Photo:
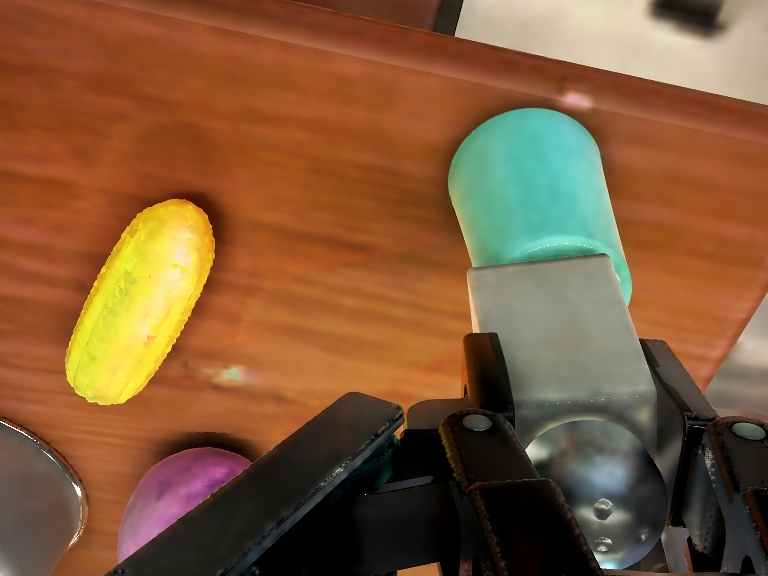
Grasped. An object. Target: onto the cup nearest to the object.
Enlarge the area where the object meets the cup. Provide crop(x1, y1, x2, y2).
crop(298, 106, 768, 576)
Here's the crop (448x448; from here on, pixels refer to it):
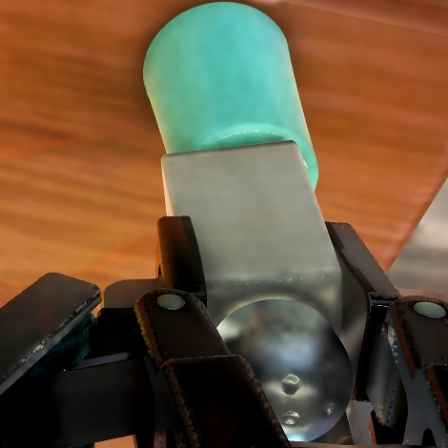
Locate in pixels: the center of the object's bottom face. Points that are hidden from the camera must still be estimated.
(231, 204)
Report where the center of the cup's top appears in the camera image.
(248, 186)
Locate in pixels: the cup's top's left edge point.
(180, 202)
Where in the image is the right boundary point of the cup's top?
(318, 168)
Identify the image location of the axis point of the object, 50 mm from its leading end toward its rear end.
(262, 316)
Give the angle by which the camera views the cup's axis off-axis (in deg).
39°
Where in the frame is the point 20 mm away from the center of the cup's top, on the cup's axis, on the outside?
(261, 234)
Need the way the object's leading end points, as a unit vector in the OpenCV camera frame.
[0.06, -0.42, 0.90]
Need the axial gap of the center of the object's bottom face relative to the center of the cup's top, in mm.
6.5 mm
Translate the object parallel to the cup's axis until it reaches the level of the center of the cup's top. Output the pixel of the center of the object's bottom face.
(227, 189)
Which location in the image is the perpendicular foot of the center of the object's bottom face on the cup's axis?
(252, 201)
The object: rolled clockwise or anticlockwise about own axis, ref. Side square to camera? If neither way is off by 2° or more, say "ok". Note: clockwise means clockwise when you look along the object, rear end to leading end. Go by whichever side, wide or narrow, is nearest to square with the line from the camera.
clockwise
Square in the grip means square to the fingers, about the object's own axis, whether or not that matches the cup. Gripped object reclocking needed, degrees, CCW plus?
-8°
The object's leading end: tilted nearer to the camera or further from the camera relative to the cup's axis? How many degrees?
further, 12°
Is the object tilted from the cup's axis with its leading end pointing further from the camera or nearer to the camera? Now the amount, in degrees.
further, 12°
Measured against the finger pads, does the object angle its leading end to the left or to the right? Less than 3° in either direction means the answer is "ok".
ok
